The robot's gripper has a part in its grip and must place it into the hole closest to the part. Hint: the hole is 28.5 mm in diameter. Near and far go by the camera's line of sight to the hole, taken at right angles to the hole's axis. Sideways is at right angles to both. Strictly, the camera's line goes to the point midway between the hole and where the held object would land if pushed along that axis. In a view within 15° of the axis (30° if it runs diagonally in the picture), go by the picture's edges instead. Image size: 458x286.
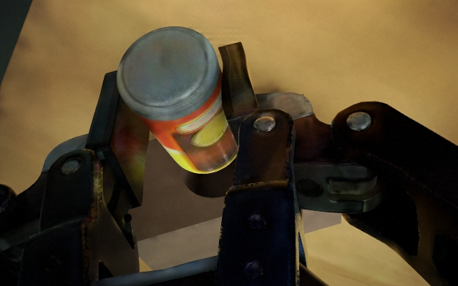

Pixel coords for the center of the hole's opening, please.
(216, 164)
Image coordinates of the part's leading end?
(206, 138)
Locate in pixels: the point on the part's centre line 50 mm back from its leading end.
(164, 66)
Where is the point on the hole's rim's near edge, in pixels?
(229, 194)
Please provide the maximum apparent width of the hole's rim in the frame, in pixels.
74 px
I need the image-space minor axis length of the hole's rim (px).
61 px
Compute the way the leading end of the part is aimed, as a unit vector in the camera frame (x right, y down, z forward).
[0.17, 0.36, 0.91]
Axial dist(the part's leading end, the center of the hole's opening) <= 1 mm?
No
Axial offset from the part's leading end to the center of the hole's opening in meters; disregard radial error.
0.0173 m
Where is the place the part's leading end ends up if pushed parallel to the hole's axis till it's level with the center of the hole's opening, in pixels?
(217, 163)
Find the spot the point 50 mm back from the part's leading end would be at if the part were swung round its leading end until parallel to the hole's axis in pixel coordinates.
(162, 36)
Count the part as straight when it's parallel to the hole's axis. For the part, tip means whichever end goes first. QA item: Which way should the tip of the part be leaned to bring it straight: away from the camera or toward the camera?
The tip should be leaned 11° toward the camera.
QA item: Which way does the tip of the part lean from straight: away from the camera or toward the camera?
The tip leans 11° away from the camera.
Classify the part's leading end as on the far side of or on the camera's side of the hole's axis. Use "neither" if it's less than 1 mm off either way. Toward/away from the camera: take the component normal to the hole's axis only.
neither
